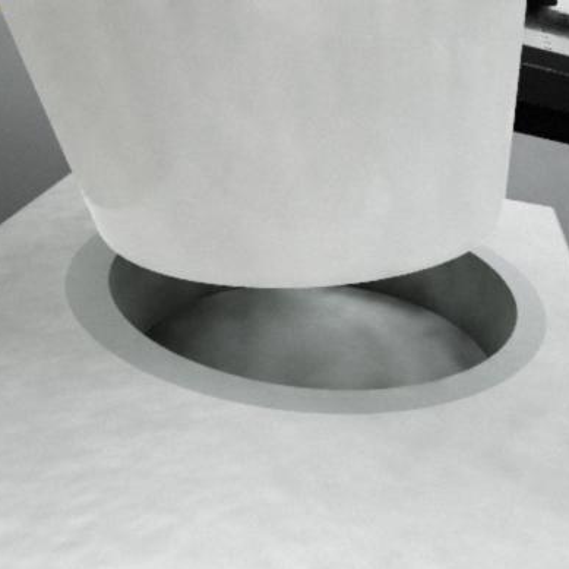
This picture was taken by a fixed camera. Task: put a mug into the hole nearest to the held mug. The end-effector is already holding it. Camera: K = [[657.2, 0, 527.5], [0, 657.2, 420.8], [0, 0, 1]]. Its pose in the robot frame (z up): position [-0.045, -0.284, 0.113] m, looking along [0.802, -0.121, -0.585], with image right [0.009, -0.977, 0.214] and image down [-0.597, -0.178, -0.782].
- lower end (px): (315, 211)
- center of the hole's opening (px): (331, 278)
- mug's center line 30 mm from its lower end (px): (288, 19)
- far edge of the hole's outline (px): (332, 207)
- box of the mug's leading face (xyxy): [101, 160, 501, 291]
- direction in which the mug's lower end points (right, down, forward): [-0.05, 0.81, 0.59]
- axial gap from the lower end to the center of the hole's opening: 12.1 mm
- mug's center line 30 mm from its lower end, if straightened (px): (320, 24)
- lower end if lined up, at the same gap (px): (334, 218)
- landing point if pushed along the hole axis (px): (314, 271)

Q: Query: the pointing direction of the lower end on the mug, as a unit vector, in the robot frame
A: [-0.01, -0.17, -0.99]

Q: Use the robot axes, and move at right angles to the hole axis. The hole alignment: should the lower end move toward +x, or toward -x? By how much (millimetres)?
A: -x, 1.5 mm

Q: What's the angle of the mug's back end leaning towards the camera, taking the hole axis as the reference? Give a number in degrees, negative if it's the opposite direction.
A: -3

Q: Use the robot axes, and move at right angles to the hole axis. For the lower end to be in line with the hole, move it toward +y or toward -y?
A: -y

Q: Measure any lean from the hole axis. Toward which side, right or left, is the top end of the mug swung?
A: left
